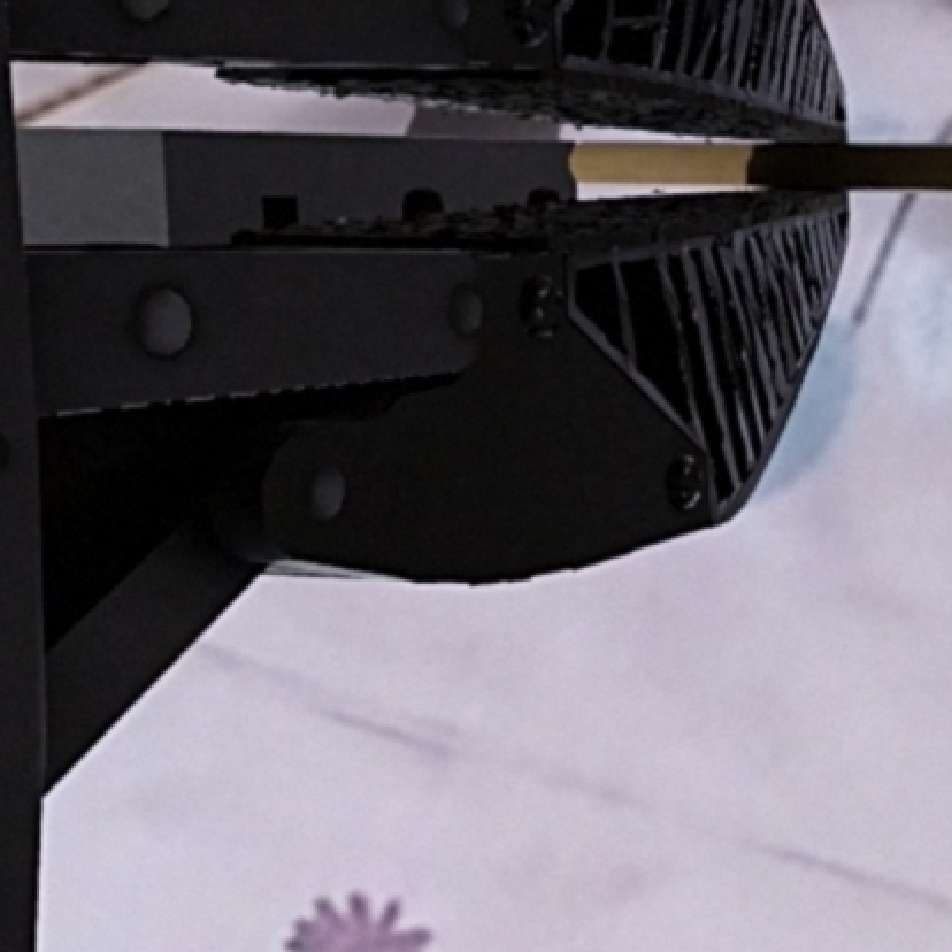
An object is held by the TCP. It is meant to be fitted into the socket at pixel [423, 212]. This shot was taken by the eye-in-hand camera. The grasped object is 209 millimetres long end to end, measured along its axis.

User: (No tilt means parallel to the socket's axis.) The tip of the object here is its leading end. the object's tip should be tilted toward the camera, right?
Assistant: no

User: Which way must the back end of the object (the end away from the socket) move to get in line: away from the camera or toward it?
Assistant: Toward it

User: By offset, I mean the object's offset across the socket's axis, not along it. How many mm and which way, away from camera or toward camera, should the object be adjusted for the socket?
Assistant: 7 mm away from the camera.

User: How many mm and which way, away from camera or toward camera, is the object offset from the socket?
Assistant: 7 mm toward the camera.

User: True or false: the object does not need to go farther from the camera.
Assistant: False

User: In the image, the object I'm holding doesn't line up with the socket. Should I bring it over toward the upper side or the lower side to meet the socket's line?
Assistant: lower
